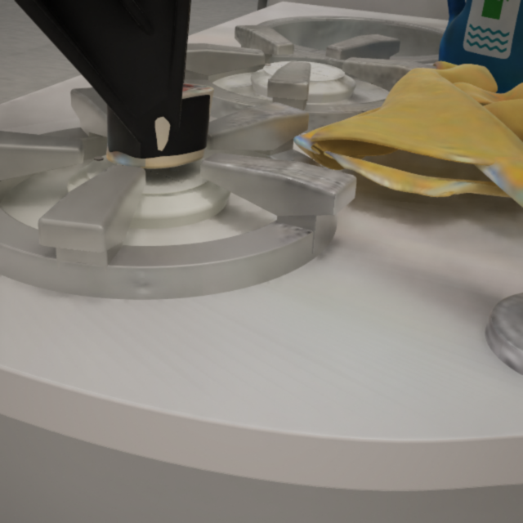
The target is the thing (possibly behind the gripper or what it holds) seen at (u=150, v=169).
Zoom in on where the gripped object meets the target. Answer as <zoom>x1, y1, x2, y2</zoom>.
<zoom>20, 40, 280, 300</zoom>
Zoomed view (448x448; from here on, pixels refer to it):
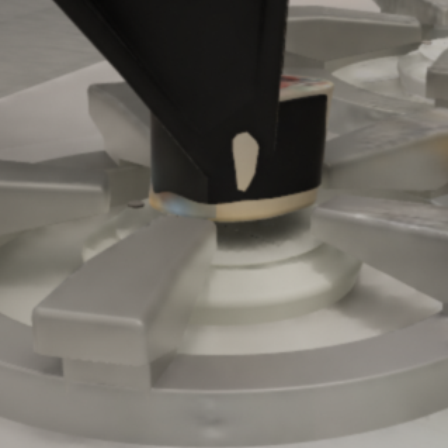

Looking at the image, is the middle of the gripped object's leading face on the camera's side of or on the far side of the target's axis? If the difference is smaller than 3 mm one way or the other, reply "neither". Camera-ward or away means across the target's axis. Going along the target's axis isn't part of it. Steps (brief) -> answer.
Lower end at (234, 205), target at (225, 222)
Gap along the axis ≈ 4.0 mm
Pushed straight on, it lands at (234, 224)
Its miss has a component of 1.9 px towards the camera
Scale that way ≈ 1.79 px/mm
Offset = 1.9 / 1.79 = 1.1 mm
Answer: neither

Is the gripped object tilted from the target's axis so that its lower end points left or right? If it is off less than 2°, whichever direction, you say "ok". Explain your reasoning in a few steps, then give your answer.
Lower end at (234, 205)
10 mm back along its center line: (230, 154)
If it were straight, that would be at (233, 155)
The difference has a component of 2.6 px left
At about 5.23 px/mm, that's 2.6 / 5.23 = 0.5 mm
Its back end leans asin(0.5 / 10) = 3° that way, so its lower end points right
Answer: Right

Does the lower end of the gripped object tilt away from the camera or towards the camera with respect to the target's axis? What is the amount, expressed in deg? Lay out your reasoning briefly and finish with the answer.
Lower end at (234, 205)
10 mm back along its center line: (230, 154)
If it were straight, that would be at (233, 155)
The difference has a component of 2.1 px away from the camera
At about 1.59 px/mm, that's 2.1 / 1.59 = 1.3 mm
Its back end leans asin(1.3 / 10) = 7° that way, so its lower end points towards the camera
Answer: 7° towards

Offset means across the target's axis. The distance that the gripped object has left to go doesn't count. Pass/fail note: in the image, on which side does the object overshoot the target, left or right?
Right

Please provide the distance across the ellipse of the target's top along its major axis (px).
219

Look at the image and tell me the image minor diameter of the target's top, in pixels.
77

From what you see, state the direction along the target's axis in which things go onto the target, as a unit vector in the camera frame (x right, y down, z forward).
[-0.05, 0.89, 0.45]

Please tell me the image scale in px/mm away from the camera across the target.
1.8

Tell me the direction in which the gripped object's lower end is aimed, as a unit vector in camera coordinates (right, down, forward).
[0.01, 0.94, 0.34]
